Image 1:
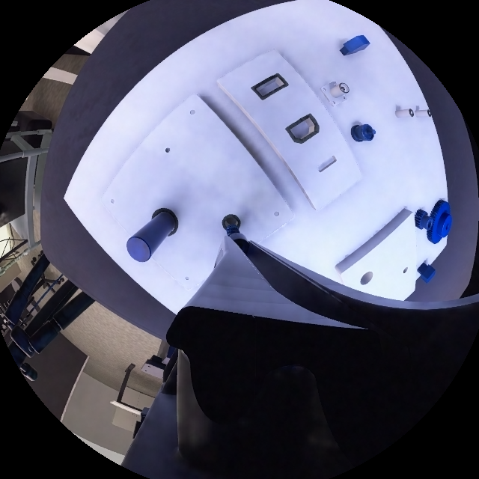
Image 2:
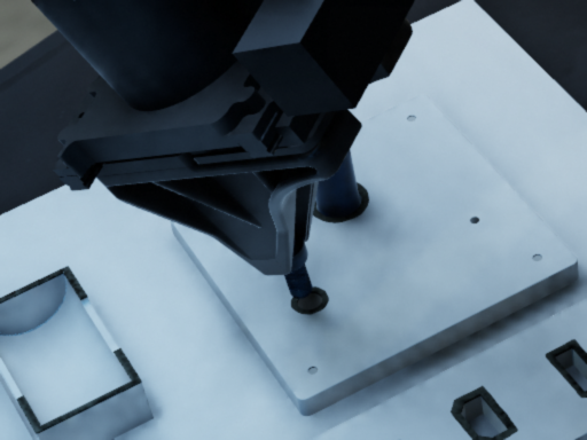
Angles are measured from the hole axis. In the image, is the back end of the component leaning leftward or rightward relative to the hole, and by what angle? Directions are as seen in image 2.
Leftward, 3°

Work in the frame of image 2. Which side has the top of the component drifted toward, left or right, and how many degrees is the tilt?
Left, 3°

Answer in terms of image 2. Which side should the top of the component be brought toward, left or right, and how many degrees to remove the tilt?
Right, 3°

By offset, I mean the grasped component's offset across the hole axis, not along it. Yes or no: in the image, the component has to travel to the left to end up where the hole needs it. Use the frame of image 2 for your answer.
No

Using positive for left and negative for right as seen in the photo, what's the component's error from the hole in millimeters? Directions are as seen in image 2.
+2.0 mm

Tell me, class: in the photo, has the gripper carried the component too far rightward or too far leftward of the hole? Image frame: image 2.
It has carried it too far leftward.

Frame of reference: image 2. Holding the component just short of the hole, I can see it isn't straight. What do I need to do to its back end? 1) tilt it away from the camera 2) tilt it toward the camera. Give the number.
1
